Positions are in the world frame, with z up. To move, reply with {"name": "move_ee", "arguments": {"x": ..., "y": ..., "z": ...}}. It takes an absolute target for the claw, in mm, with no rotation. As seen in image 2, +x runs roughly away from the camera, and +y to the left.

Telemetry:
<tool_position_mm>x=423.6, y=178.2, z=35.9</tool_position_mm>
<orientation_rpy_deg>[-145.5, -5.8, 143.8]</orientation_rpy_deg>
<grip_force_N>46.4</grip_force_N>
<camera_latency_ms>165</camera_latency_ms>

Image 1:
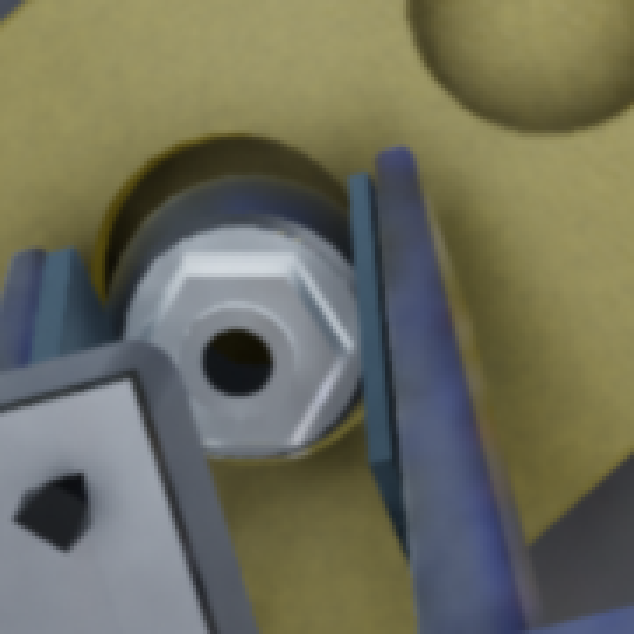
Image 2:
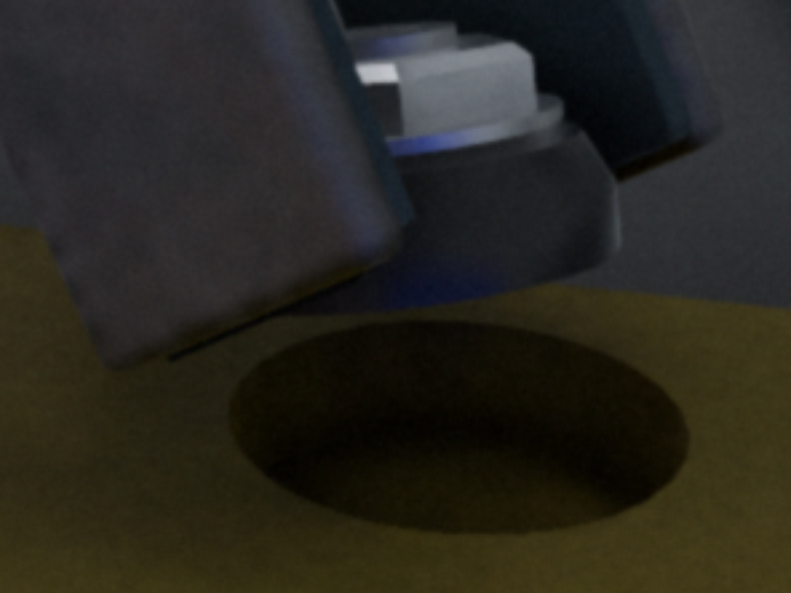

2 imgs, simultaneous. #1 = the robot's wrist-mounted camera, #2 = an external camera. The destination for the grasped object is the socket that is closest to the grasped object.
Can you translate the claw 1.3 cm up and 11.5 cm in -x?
{"name": "move_ee", "arguments": {"x": 308.6, "y": 178.2, "z": 48.9}}
